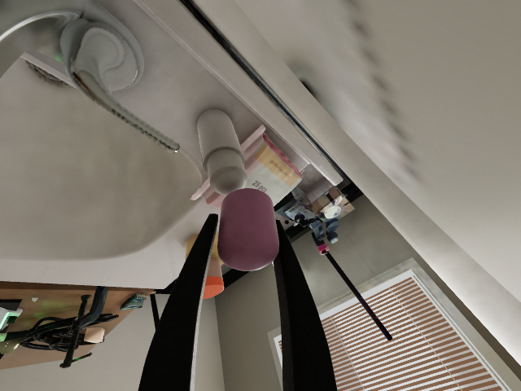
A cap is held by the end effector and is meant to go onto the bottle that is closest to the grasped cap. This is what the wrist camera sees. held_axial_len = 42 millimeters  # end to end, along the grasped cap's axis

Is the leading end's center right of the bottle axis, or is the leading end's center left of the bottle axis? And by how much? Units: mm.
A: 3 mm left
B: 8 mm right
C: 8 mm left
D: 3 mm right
B
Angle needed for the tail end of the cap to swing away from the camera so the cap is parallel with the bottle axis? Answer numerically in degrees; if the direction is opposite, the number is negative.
+6
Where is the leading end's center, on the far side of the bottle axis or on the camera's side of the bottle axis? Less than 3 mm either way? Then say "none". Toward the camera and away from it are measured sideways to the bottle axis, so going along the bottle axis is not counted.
none
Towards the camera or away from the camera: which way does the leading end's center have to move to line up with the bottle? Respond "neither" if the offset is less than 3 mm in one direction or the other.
neither
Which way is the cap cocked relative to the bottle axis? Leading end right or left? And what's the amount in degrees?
Right, 11°
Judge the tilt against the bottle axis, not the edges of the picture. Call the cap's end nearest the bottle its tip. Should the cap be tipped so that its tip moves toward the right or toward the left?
Its tip should move toward the left.
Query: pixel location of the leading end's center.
[247, 207]
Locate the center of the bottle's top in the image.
[231, 190]
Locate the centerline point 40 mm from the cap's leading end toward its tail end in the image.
[249, 258]
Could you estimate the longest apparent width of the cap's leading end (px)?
52 px
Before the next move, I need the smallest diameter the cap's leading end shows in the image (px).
37 px
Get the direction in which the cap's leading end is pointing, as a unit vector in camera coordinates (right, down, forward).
[-0.07, -0.66, 0.75]
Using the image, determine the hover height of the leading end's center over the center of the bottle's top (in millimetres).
20 mm
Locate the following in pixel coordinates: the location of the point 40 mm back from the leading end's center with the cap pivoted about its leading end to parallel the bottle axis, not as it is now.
[263, 259]
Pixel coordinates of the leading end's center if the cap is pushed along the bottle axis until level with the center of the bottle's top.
[241, 189]
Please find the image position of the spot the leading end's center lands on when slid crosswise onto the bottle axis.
[236, 209]
